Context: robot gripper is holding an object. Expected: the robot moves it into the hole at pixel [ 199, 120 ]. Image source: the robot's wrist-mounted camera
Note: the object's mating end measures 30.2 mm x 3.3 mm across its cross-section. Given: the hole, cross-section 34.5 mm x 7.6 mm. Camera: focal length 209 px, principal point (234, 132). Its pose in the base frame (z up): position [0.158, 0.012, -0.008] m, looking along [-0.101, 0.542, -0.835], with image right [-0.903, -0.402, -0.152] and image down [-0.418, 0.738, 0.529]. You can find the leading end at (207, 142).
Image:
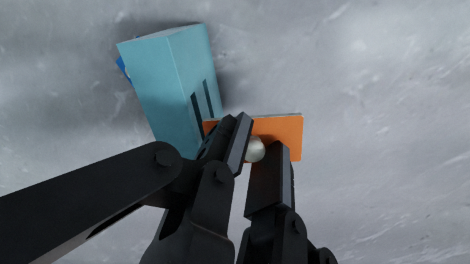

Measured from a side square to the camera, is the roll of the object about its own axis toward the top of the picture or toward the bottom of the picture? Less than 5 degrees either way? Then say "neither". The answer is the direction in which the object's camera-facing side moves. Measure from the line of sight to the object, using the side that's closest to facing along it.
Down
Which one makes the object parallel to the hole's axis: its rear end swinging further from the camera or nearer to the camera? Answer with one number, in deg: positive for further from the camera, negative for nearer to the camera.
-4
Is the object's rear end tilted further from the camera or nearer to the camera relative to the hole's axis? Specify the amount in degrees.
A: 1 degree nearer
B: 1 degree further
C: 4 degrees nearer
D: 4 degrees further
D
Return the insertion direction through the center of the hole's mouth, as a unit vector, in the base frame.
[0.84, 0.54, 0.00]
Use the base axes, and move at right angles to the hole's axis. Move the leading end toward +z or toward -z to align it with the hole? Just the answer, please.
-z
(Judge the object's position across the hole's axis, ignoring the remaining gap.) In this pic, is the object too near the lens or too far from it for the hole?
Too near
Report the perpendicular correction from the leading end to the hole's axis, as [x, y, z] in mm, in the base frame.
[5.2, -8.0, -9.6]
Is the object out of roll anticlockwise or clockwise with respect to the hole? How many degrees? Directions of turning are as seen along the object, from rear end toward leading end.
0 degrees
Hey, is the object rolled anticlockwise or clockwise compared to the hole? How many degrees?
0 degrees
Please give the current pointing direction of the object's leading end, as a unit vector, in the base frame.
[0.86, 0.51, 0.06]
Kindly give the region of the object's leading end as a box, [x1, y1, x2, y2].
[201, 118, 212, 164]
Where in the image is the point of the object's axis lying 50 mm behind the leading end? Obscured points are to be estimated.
(295, 138)
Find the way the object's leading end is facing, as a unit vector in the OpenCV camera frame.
[-0.99, 0.05, 0.14]
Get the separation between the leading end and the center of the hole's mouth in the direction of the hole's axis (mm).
5.2 mm
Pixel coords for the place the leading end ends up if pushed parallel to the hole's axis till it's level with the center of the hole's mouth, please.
(198, 142)
